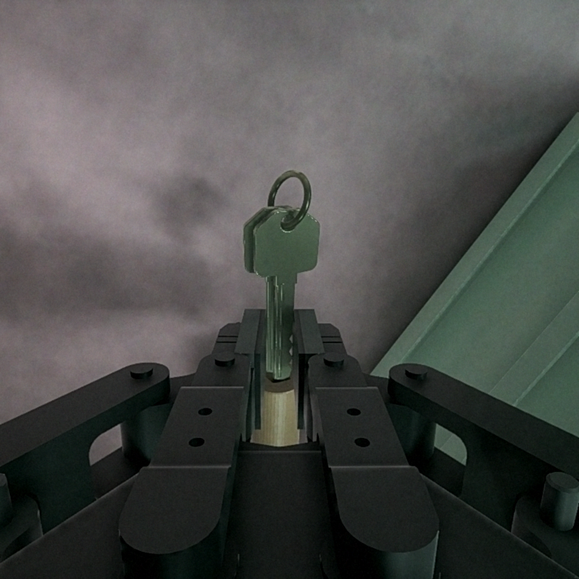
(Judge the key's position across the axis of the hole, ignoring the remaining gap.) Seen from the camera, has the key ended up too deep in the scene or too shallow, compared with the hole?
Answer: Too shallow

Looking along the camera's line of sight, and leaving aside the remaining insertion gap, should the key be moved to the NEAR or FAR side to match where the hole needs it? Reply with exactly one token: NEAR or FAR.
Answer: FAR
